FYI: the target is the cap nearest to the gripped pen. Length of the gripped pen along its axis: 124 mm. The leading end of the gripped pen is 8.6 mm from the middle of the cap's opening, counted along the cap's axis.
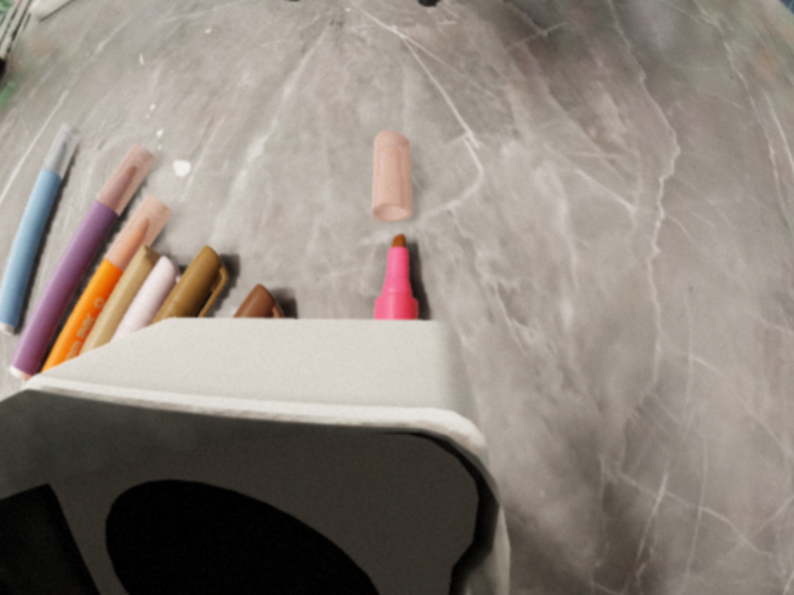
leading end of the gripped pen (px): [400, 233]
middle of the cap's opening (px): [390, 213]
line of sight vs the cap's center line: 61°
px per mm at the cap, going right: 2.6
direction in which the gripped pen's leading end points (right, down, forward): [0.06, -0.96, 0.28]
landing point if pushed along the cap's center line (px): [400, 213]
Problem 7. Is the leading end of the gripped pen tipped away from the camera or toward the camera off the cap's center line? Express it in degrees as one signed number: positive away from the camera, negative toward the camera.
1
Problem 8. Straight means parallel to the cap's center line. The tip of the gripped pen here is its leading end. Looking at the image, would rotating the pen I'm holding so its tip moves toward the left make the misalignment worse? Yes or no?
No
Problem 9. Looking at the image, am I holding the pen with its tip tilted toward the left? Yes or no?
No
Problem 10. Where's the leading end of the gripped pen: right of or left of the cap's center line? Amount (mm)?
right, 3.7 mm
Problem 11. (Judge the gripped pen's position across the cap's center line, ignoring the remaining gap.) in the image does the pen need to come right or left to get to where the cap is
left
